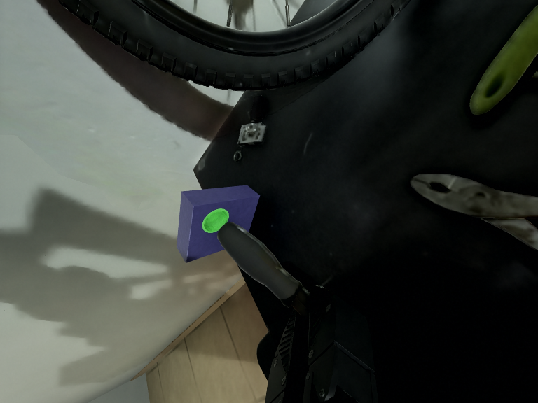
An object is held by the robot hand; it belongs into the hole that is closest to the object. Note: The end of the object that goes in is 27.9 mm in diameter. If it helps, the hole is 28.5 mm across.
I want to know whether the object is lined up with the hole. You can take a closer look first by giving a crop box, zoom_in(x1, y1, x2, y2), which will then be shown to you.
zoom_in(180, 180, 300, 300)
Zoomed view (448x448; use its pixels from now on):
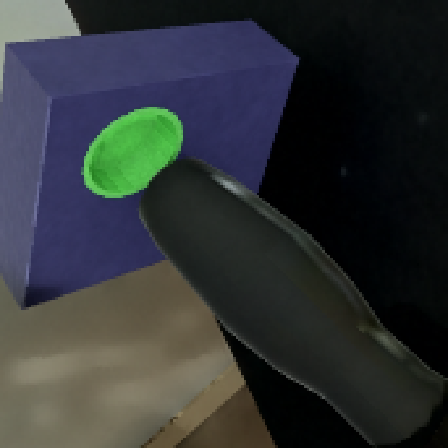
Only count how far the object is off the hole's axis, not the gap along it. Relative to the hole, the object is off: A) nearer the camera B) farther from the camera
B
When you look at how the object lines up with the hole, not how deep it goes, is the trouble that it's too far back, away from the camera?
Yes
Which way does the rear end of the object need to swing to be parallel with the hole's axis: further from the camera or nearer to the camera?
nearer
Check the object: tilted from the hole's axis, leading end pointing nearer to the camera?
yes
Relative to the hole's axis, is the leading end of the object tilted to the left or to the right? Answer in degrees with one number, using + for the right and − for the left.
-3.1
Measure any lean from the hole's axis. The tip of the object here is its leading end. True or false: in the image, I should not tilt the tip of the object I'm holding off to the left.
True
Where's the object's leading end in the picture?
(164, 180)
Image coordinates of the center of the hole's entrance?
(135, 153)
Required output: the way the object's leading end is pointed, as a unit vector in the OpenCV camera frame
[-0.71, -0.55, 0.44]
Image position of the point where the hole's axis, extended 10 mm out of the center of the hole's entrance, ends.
(152, 172)
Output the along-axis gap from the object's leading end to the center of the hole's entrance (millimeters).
6.9 mm
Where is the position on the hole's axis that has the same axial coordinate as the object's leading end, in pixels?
(146, 166)
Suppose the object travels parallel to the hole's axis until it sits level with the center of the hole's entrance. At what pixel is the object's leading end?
(152, 167)
